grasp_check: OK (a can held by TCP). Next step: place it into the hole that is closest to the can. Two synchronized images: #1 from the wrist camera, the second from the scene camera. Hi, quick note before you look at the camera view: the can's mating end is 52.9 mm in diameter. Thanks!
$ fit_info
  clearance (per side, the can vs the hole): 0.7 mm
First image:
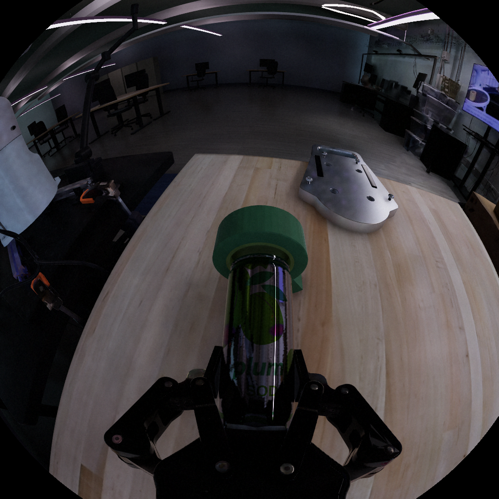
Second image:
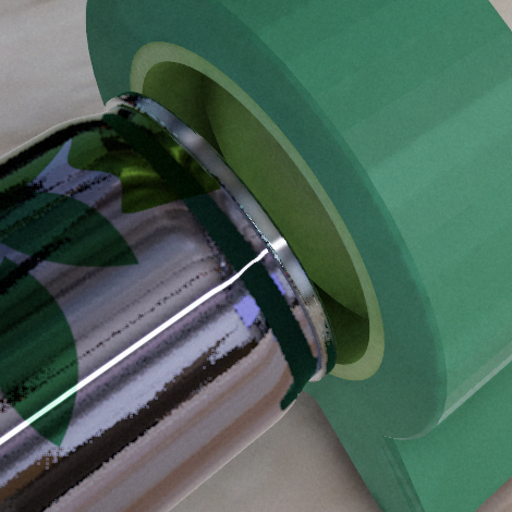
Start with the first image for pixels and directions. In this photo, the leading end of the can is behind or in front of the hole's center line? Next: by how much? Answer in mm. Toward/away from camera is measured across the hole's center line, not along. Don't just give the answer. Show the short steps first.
The first image: leading end at (260, 269), hole at (260, 264)
The second image: leading end at (225, 237), hole at (251, 220)
Let g be the gap along the axis, d the offset away from the first image's camera, and s the offset to the right in the first image
s ≈ 0.1 mm
In the first image it looks 3.9 mm out along the axis: 0.82 g + 0.57 d = 3.9
In the second image it looks 0.0 mm across the axis (down is positive): 0.51 d + 0.86 s = 0.0
Solving: g = 4.9 mm, d = -0.2 mm
=> in front, 0.2 mm

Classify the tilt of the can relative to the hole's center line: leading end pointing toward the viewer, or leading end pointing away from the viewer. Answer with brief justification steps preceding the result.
If it were straight, the can would be seen about 57° from end-on
It's seen about 60° from end-on
Its tail end leans 60 - 57 = 3° away from the viewer, so its leading end points toward the viewer
=> toward

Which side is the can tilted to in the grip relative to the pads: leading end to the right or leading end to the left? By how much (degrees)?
left, 1°

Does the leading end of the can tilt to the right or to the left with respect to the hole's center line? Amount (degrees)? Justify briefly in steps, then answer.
Leading end at (260, 269)
50 mm back along its center line: (258, 325)
If it were straight, that would be at (258, 324)
The difference has a component of 0.3 px to the right
At about 1.32 px/mm, that's 0.3 / 1.32 = 0.2 mm
Its tail end leans asin(0.2 / 50) = 0° that way
=> 0°
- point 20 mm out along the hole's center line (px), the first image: (259, 284)
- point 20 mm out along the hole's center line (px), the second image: (136, 294)
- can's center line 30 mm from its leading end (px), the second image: (45, 363)
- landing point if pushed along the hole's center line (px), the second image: (251, 220)
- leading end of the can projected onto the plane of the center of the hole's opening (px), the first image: (260, 264)

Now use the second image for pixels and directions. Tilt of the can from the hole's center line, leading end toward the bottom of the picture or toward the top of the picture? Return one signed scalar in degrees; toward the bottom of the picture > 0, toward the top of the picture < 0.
-2

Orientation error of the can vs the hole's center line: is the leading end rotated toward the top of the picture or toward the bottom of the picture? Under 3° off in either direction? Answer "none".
none
